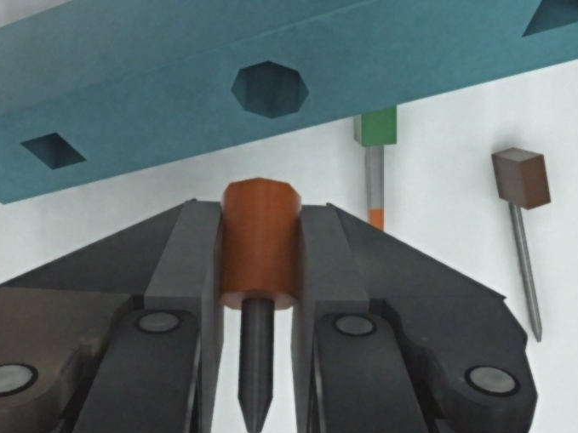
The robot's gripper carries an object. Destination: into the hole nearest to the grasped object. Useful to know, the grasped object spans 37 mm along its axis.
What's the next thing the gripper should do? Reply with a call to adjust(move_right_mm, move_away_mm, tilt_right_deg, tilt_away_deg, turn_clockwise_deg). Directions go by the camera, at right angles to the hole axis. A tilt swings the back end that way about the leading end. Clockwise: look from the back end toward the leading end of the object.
adjust(0.1, 5.3, -3, -10, 0)

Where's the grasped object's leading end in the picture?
(261, 194)

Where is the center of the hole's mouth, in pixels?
(270, 91)

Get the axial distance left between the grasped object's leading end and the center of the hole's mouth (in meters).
0.0286 m

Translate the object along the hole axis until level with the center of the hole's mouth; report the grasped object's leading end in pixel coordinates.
(270, 70)
